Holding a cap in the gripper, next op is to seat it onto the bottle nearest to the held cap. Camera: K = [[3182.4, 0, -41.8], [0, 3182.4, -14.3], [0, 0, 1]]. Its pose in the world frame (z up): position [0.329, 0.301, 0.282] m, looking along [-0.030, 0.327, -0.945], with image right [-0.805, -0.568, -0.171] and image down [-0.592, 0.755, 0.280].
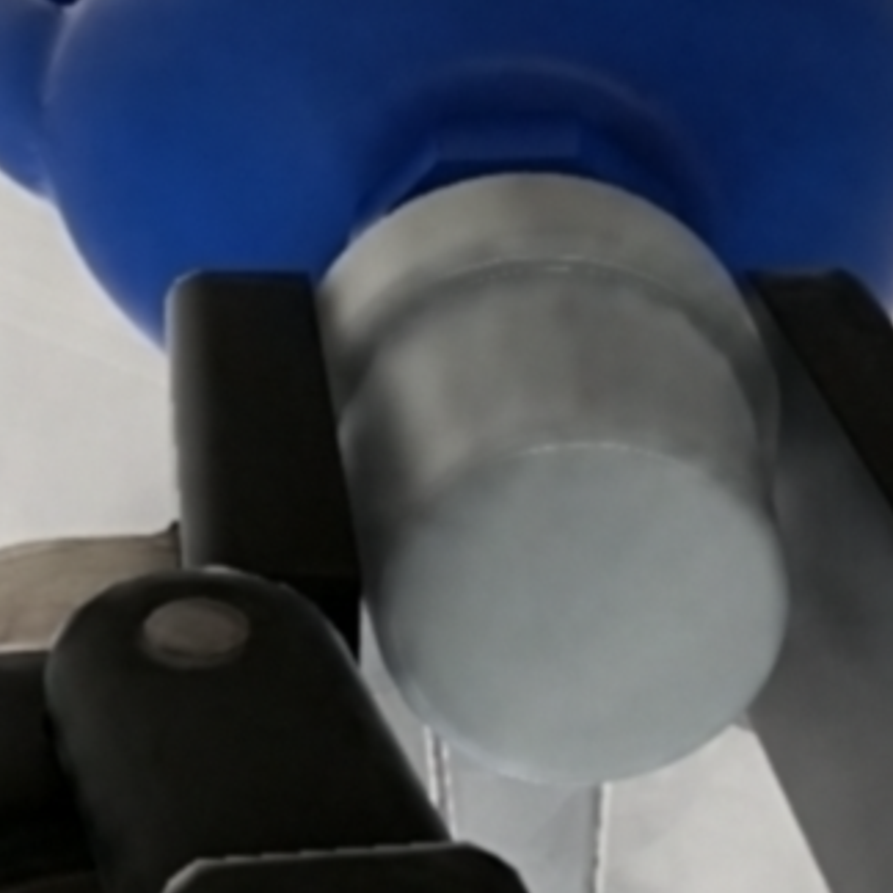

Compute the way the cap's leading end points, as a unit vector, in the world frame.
[0.13, 0.03, -0.99]
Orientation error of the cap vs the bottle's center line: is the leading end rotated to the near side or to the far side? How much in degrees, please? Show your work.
Leading end at (519, 386)
20 mm back along its center line: (570, 576)
If it were straight, that would be at (517, 555)
The difference has a component of 20.4 px to the far side
At about 19.23 px/mm, that's 20.4 / 19.23 = 1.1 mm
Its tail end leans asin(1.1 / 20) = 3° that way, so its leading end points to the near side
=> 3° to the near side
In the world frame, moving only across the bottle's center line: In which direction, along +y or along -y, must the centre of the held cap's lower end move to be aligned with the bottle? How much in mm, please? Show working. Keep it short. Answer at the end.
Move right ≈ -0.2 mm, along [-0.80, -0.61, 0.00]
Move to the far side ≈ 0.1 mm, along [-0.61, 0.80, 0.00]
y: -0.2 × -0.61 + 0.1 × 0.8 = 0.2 mm
=> 0.2 mm +y
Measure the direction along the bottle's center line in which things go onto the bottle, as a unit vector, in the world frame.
[0.00, 0.00, -1.00]
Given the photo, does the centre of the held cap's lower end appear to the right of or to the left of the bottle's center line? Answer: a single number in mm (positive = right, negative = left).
+0.2
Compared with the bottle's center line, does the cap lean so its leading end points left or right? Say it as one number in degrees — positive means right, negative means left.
-7
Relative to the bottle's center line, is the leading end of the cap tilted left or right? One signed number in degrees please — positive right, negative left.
-7
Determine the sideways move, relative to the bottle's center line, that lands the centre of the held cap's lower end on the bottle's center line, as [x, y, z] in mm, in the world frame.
[0.2, 0.2, 0.0]
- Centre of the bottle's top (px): (516, 313)
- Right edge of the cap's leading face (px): (757, 381)
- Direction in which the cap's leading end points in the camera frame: [0.05, -0.33, 0.94]
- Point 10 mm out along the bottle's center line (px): (515, 384)
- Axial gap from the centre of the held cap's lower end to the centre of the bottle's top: 10.4 mm
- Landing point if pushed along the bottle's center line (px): (520, 312)
